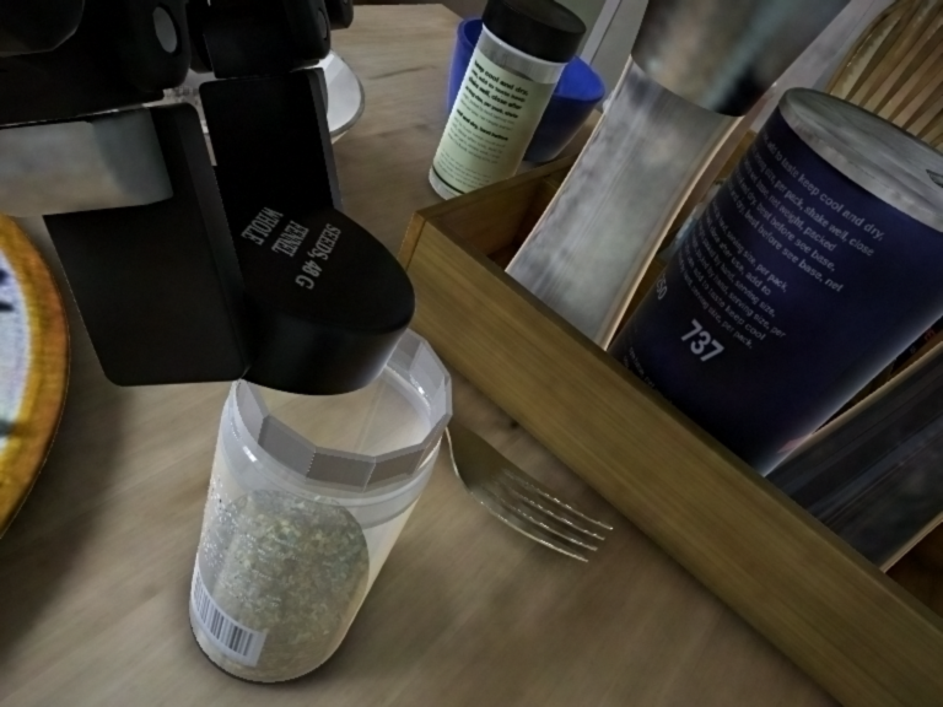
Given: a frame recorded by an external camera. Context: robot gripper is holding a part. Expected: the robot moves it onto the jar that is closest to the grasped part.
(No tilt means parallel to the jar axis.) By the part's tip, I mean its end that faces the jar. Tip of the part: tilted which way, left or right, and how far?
10° to the left
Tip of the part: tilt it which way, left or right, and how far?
10° to the right
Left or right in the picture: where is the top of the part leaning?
Right
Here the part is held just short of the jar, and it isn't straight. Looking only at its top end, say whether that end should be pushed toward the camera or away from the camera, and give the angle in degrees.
Toward the camera, 12°
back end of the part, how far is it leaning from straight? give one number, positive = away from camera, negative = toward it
+12°
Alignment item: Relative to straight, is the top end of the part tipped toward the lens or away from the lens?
The top end is tipped 12° away from the lens.
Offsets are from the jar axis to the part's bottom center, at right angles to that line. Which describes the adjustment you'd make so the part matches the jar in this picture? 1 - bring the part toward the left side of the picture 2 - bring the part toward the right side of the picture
2
